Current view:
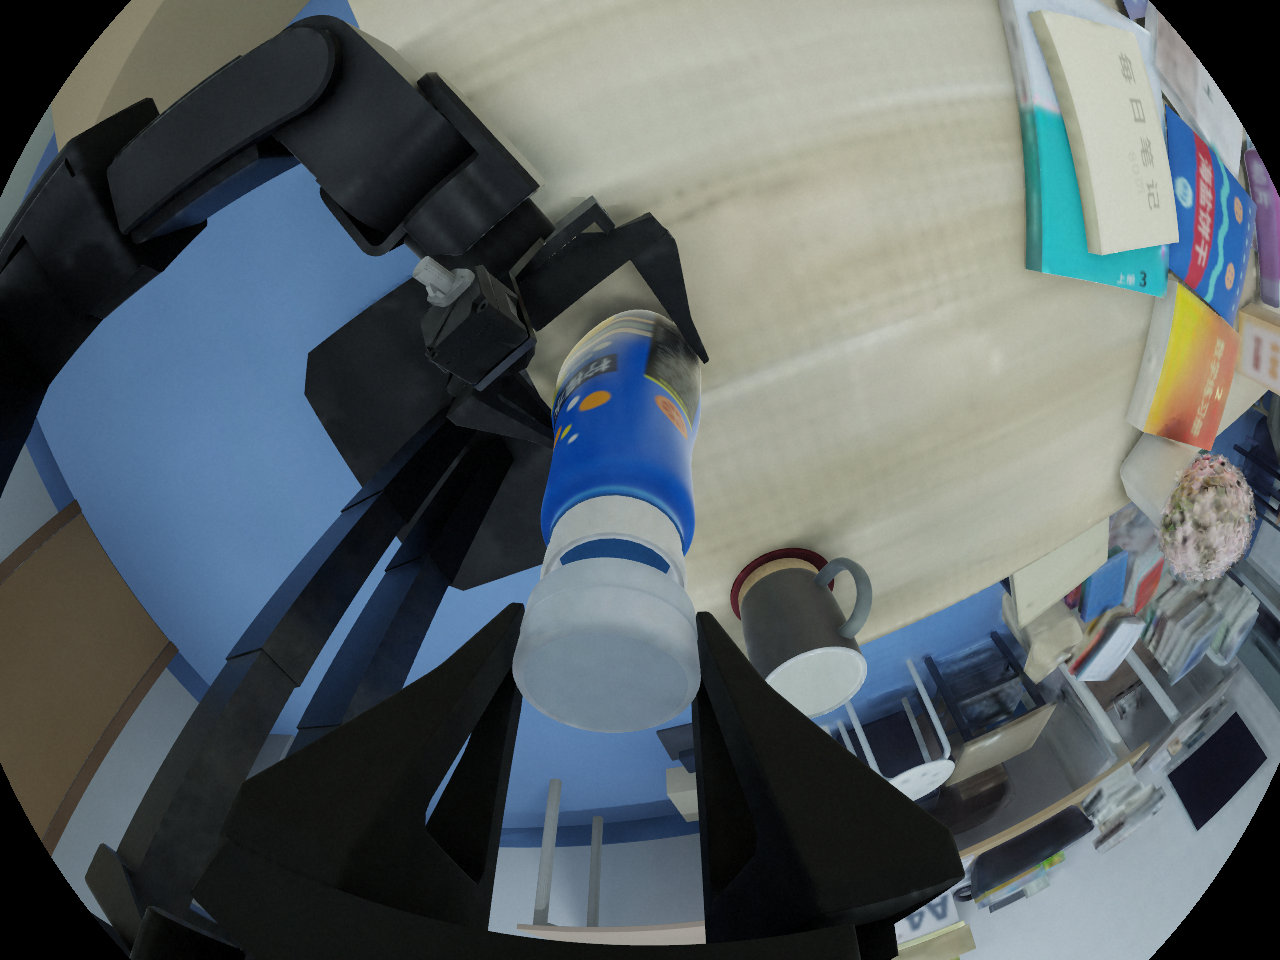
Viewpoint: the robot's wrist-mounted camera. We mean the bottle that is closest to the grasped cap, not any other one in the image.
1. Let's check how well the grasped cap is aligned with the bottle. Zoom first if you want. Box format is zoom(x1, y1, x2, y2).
zoom(490, 520, 720, 750)
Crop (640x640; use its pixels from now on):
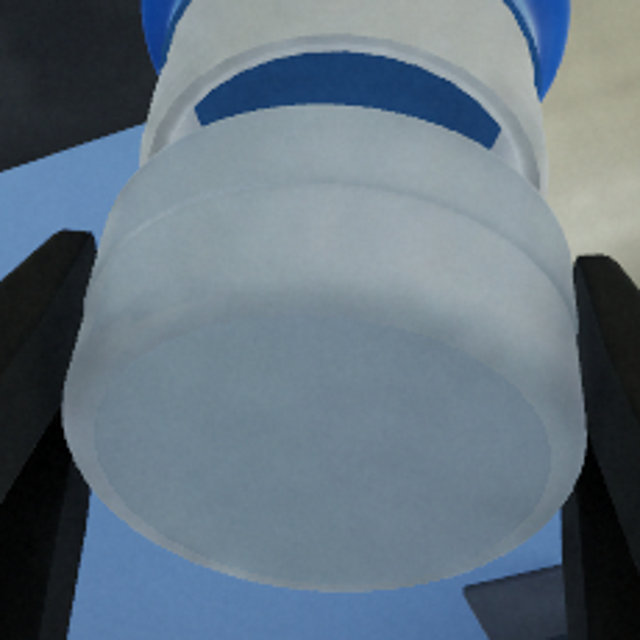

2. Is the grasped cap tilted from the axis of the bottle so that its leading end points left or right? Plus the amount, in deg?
right, 1°

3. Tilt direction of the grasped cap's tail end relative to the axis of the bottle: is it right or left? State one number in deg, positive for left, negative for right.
1

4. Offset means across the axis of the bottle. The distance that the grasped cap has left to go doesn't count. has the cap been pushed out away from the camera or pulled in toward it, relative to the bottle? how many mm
pushed out away from the camera, 7.8 mm

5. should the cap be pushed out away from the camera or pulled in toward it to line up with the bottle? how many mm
pulled in toward the camera, 7.8 mm

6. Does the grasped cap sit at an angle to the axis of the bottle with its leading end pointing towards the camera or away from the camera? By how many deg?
towards, 1°
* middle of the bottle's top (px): [342, 196]
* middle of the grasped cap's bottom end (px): [335, 283]
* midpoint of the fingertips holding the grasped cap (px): [333, 298]
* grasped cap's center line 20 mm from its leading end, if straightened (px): [323, 464]
